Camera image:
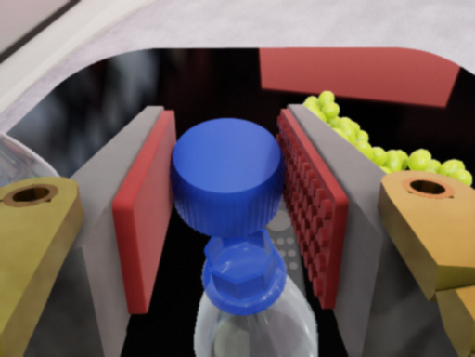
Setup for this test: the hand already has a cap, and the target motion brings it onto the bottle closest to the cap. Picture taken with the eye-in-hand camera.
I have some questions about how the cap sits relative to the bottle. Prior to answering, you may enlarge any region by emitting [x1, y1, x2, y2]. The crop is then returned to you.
[140, 90, 370, 320]
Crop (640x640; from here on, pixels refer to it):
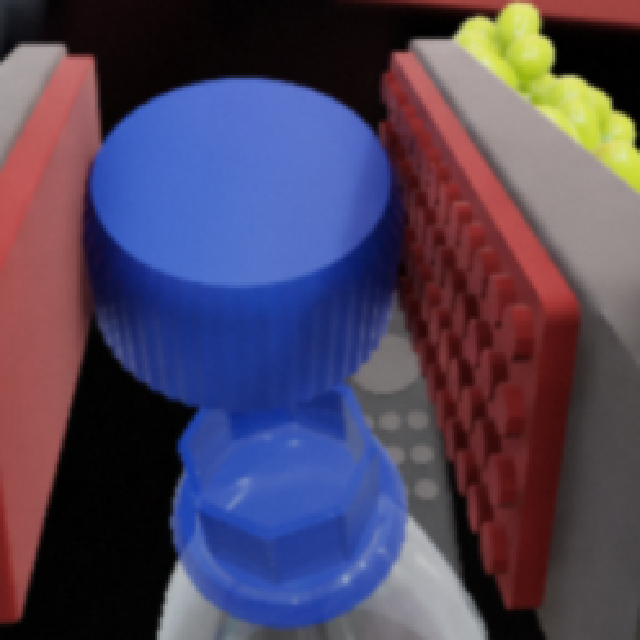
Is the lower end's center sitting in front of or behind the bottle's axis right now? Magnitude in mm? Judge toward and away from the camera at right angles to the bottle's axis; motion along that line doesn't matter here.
in front, 0.2 mm
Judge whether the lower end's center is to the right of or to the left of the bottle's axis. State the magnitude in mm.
left, 0.1 mm
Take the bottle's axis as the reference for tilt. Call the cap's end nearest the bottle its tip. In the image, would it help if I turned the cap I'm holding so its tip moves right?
Yes
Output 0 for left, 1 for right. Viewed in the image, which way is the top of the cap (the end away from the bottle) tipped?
1
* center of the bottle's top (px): (276, 445)
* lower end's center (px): (244, 287)
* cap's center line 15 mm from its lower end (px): (241, 180)
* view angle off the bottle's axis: 31°
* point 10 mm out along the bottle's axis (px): (267, 400)
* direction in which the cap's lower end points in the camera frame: [0.00, 0.68, 0.74]
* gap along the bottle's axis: 31.2 mm
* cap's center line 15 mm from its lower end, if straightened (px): (224, 182)
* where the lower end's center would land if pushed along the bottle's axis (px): (275, 447)
